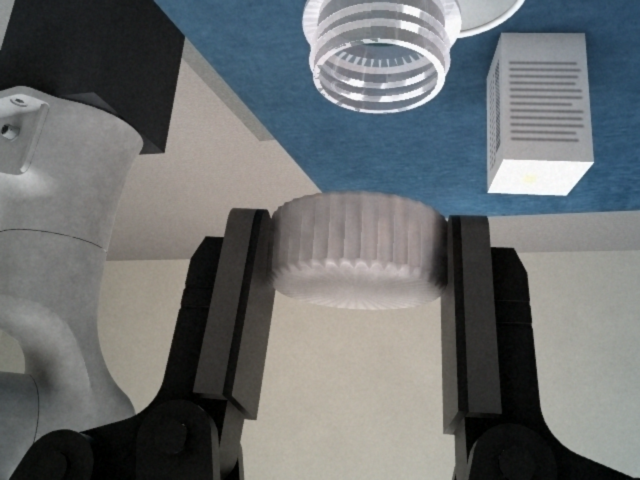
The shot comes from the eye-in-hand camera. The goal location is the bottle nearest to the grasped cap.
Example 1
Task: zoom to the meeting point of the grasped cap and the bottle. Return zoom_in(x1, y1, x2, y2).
zoom_in(200, 0, 570, 370)
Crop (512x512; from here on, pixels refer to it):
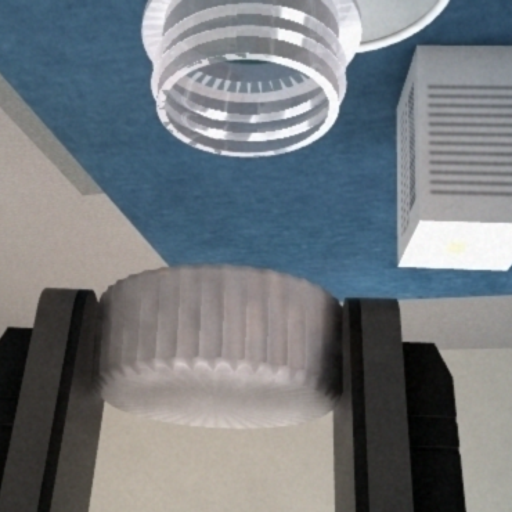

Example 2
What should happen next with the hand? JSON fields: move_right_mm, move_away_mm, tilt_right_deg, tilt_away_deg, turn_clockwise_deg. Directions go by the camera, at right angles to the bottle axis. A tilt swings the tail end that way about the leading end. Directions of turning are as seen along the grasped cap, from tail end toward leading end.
{"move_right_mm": 2.2, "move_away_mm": 2.4, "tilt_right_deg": -1, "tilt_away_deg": 1, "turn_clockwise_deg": 0}

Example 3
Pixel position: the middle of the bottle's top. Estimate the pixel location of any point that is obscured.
[246, 111]

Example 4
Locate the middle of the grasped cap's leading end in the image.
[220, 312]

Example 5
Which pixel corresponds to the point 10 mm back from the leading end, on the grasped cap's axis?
[216, 376]

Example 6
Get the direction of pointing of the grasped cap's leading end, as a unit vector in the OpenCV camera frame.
[0.07, -0.94, 0.32]

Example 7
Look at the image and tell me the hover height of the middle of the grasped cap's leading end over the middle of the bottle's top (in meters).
0.0366

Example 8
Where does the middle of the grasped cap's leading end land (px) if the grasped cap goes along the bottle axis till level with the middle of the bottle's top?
[233, 102]
